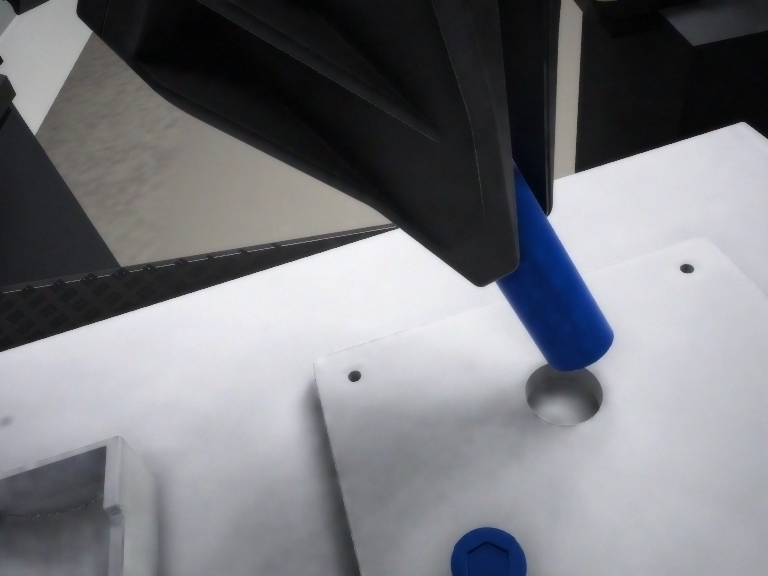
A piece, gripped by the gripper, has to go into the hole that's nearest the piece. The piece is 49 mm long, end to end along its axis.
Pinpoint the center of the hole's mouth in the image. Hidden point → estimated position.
(563, 392)

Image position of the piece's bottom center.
(580, 347)

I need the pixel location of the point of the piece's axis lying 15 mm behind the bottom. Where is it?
(549, 297)

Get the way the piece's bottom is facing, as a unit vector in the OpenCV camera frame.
[0.55, 0.75, 0.36]

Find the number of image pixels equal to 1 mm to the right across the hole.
4.5

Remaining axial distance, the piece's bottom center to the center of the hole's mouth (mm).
9.2 mm

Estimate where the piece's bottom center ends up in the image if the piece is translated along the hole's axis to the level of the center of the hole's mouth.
(578, 371)

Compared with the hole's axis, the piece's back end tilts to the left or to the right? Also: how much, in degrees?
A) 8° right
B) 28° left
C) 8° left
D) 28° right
B

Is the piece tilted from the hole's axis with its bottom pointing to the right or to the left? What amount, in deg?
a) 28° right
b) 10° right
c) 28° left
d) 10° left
a

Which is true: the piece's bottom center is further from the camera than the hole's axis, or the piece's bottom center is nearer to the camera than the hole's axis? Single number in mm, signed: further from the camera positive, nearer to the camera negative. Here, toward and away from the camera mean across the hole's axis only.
+6.1

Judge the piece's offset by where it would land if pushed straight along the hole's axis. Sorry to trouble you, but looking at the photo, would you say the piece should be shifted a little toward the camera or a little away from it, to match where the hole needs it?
toward

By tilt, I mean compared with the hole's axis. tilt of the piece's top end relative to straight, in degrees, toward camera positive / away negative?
-12°

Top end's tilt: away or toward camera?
away

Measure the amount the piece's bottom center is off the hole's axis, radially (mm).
6.9
